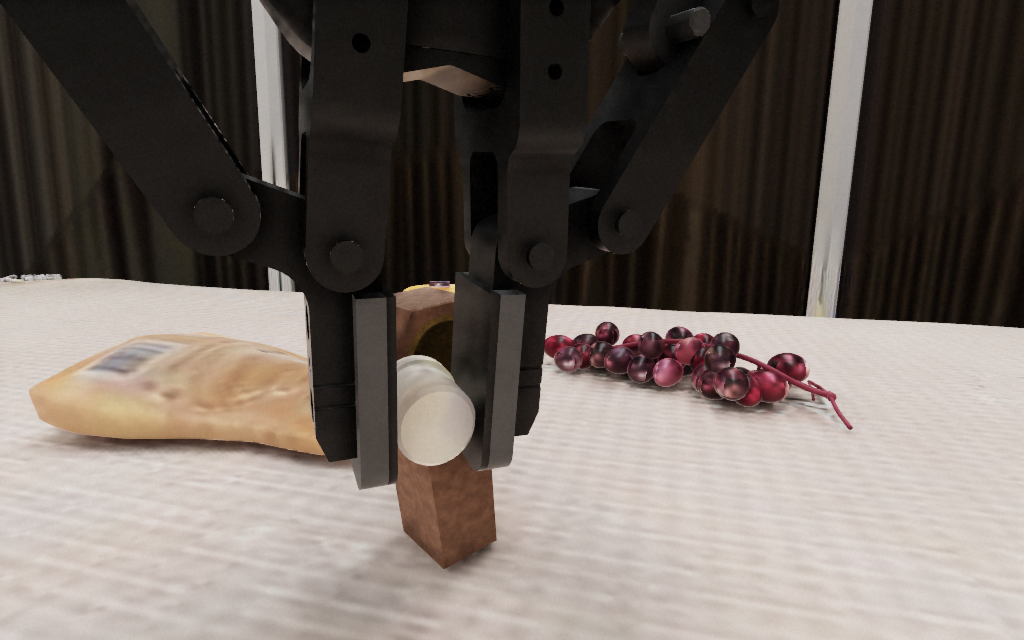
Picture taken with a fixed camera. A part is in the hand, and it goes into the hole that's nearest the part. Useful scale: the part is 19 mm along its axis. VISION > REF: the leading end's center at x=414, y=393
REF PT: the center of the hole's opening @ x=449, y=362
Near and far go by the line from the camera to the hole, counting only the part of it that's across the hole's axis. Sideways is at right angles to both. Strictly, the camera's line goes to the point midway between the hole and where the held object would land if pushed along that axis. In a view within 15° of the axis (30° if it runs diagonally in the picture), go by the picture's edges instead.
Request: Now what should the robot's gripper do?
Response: Swing the part's tail end 11° toward the top of the picture and 11° further from the camera, pivoting on its leading end. Move the part 10.2 mm toward the top of the picture and 16.2 mm further from the camera. Then guide it straight in.
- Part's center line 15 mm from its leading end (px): x=432, y=420
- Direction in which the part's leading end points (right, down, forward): [-0.39, -0.25, 0.89]
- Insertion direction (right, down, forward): [-0.61, -0.15, 0.78]
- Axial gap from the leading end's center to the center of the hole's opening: 16.5 mm
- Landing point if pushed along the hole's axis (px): x=382, y=376
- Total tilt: 15°
